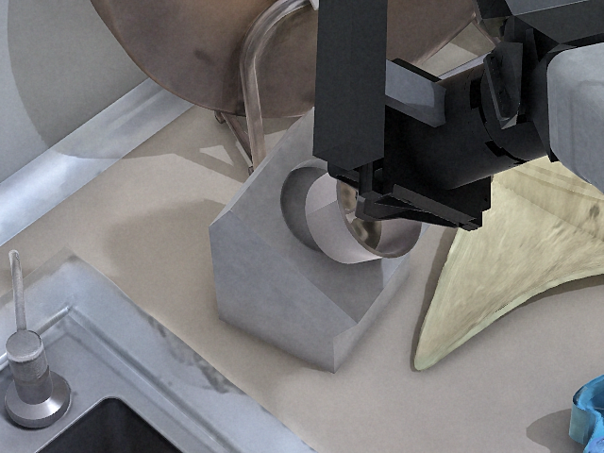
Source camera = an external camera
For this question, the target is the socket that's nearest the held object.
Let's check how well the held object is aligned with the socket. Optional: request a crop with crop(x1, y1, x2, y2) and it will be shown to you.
crop(210, 90, 480, 360)
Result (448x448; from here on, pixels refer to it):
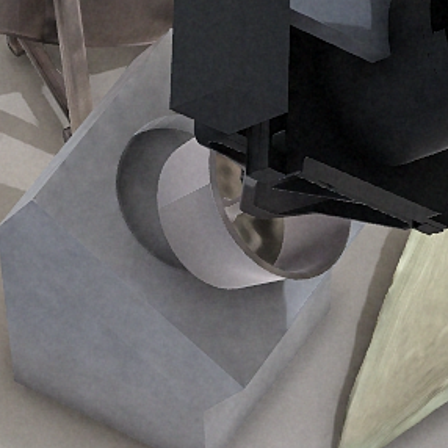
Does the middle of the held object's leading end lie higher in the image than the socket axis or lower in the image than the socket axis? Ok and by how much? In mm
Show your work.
Leading end at (216, 214), socket at (192, 193)
Gap along the axis ≈ 20.8 mm
Pushed straight in, it lands at (193, 230)
Its miss has a component of 37.3 px down in the image
Scale that way ≈ 2.57 px/mm
Offset = 37.3 / 2.57 = 14.5 mm
=> lower, 14.5 mm
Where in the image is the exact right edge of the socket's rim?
(268, 203)
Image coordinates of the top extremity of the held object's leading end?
(214, 141)
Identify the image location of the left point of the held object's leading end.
(156, 198)
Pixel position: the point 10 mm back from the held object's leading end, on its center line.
(234, 206)
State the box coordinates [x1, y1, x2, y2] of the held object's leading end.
[157, 140, 274, 289]
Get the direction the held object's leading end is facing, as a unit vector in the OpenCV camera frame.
[-0.63, 0.27, 0.73]
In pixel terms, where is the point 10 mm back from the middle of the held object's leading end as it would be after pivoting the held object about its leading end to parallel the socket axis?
(228, 206)
